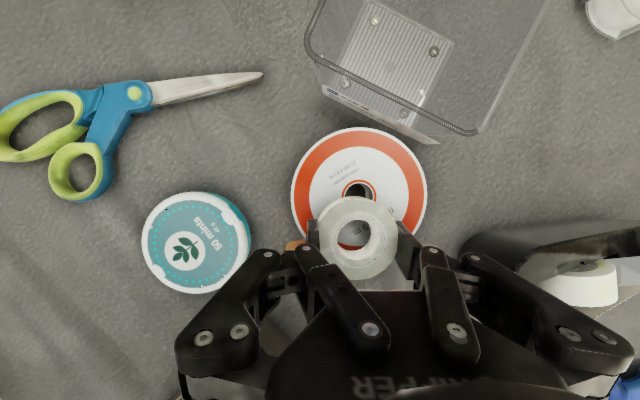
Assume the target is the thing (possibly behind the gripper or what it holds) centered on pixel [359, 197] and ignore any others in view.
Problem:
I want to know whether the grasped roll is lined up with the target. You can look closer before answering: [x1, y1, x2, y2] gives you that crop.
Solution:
[200, 40, 560, 400]
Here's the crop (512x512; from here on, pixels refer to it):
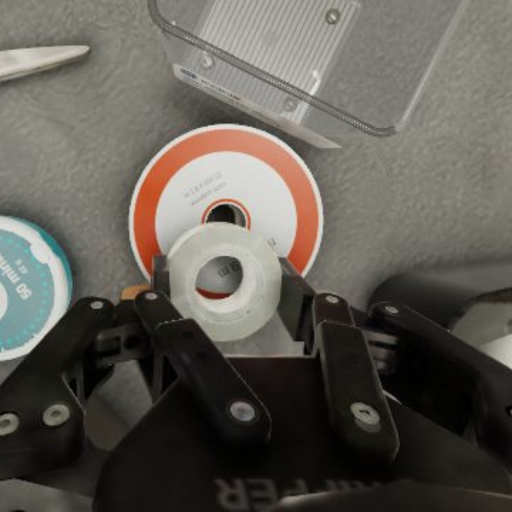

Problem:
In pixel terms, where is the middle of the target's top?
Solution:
(226, 224)

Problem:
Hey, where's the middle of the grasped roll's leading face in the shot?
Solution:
(220, 272)

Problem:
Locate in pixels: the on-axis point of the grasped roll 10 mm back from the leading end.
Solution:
(224, 277)

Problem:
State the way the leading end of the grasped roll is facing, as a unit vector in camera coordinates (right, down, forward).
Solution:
[-0.04, -0.11, 0.99]

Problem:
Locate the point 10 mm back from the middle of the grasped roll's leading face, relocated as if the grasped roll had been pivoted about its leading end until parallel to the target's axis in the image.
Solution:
(223, 277)

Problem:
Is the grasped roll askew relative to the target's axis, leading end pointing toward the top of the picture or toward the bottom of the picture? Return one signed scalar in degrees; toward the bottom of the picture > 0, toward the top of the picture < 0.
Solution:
-1

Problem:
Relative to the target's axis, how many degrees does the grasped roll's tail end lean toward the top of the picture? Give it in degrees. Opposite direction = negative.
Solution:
-1

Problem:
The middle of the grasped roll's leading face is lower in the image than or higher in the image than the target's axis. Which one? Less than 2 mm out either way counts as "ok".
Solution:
Lower

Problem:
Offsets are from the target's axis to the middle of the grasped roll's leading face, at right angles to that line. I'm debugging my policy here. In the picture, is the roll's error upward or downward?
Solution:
Downward

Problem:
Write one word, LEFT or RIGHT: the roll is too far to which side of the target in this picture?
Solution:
LEFT

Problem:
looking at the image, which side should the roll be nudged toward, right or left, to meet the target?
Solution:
right
